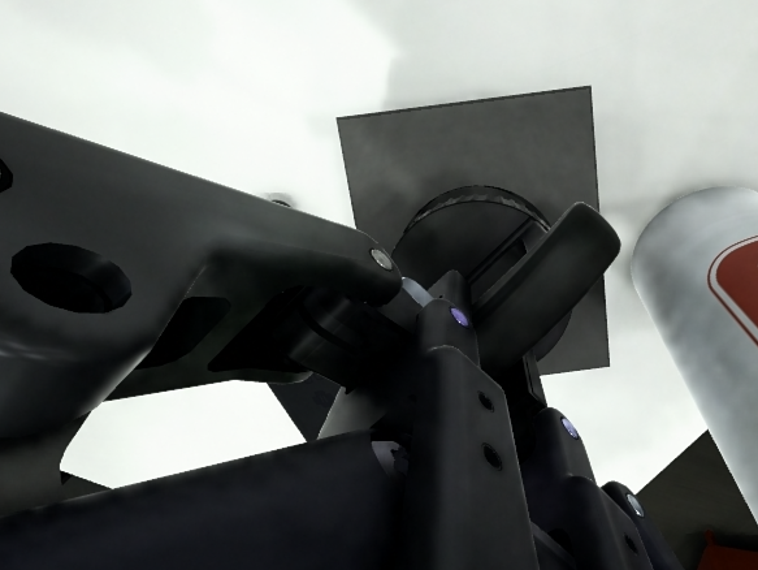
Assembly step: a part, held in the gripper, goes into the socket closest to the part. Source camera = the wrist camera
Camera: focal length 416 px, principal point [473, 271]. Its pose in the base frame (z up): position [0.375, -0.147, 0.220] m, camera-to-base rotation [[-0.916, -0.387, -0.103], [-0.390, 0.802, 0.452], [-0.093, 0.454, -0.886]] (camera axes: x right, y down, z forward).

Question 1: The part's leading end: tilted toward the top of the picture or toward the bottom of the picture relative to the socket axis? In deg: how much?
6.7° up
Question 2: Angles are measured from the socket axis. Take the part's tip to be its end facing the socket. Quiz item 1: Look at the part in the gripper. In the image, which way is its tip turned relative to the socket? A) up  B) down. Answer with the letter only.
A
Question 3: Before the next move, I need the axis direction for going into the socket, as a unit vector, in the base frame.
[0.00, 0.31, -0.95]
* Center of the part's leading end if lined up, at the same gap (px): [480, 275]
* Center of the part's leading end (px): [480, 277]
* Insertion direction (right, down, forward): [-0.03, -0.19, 0.98]
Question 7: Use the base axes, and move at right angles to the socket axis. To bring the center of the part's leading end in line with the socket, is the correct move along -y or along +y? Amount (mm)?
1 mm -y
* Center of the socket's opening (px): [479, 270]
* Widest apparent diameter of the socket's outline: 168 px
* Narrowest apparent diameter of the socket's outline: 164 px
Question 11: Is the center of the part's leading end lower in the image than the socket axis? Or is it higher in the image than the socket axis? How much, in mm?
1 mm lower
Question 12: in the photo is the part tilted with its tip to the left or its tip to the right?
right
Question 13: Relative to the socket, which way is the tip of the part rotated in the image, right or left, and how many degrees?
Right, 4.5 degrees
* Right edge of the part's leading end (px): [564, 279]
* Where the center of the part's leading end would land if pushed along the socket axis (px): [478, 272]
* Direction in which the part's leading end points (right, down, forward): [0.05, -0.30, 0.95]
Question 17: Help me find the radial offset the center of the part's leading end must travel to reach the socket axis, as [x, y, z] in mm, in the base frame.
[0.2, -0.7, -0.2]
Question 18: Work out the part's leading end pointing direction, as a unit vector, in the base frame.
[-0.03, 0.17, -0.98]
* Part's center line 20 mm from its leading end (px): [478, 294]
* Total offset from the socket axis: 1 mm
